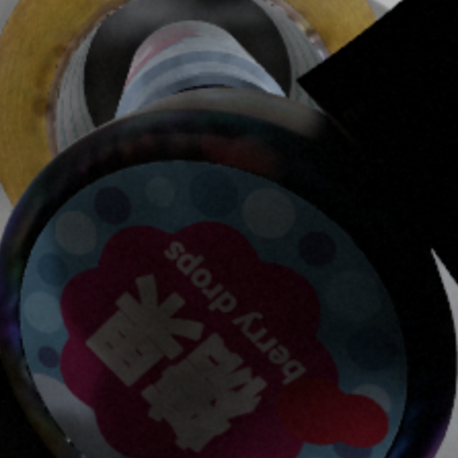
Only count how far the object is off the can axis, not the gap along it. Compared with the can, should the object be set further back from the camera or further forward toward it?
Further back
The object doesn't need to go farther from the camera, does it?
Yes, it does.
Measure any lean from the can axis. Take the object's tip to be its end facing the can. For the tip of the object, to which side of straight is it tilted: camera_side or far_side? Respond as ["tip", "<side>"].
["tip", "far_side"]
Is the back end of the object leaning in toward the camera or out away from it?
toward
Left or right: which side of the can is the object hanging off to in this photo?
left
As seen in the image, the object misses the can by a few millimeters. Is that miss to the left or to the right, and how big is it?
To the left, 1 mm
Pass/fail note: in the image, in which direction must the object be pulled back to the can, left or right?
Right
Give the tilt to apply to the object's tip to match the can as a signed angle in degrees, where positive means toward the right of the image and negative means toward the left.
-18°
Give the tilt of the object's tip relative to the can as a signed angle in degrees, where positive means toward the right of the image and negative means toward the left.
+18°
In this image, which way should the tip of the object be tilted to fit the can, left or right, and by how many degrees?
Left, 18 degrees
